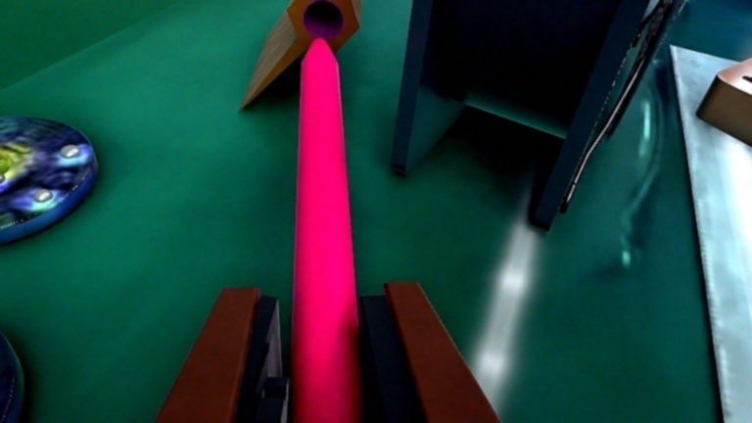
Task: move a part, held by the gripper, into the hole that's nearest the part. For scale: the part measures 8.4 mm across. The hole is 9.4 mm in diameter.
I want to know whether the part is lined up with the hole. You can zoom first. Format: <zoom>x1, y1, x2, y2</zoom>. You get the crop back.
<zoom>220, 0, 400, 180</zoom>
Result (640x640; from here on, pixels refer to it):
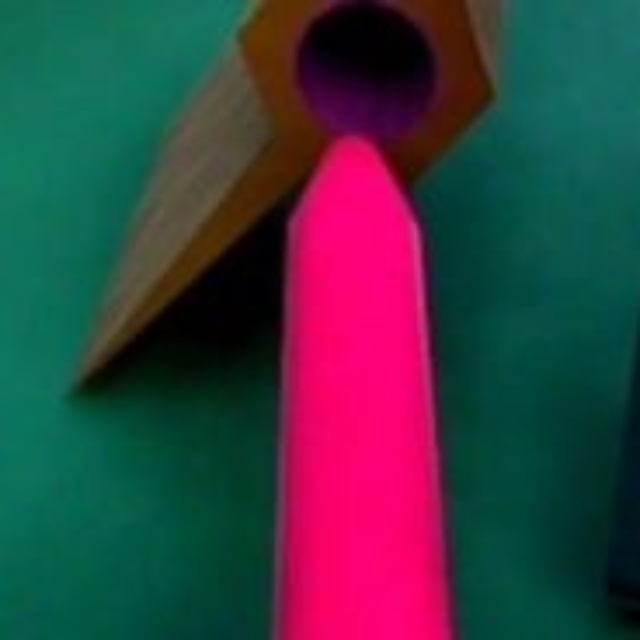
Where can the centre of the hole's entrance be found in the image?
(366, 71)
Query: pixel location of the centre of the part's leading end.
(351, 164)
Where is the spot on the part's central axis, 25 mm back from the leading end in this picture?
(355, 347)
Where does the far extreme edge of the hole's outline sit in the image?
(352, 136)
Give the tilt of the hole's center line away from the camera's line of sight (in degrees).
23
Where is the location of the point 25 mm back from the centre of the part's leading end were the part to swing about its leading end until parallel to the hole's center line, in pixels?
(312, 355)
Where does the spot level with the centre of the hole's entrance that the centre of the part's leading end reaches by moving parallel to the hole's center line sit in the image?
(354, 152)
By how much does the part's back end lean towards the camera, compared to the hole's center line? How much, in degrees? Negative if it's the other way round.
3
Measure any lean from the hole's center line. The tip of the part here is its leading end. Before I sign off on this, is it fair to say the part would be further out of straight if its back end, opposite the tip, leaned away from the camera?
No
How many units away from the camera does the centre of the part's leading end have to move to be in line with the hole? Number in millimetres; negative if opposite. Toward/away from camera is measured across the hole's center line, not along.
-5.8
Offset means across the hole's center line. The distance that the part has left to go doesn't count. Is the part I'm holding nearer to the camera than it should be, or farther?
It's farther than it should be.
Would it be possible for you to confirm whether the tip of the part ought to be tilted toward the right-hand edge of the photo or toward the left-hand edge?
It ought to be tilted toward the right-hand edge.
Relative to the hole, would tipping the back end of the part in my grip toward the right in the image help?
No
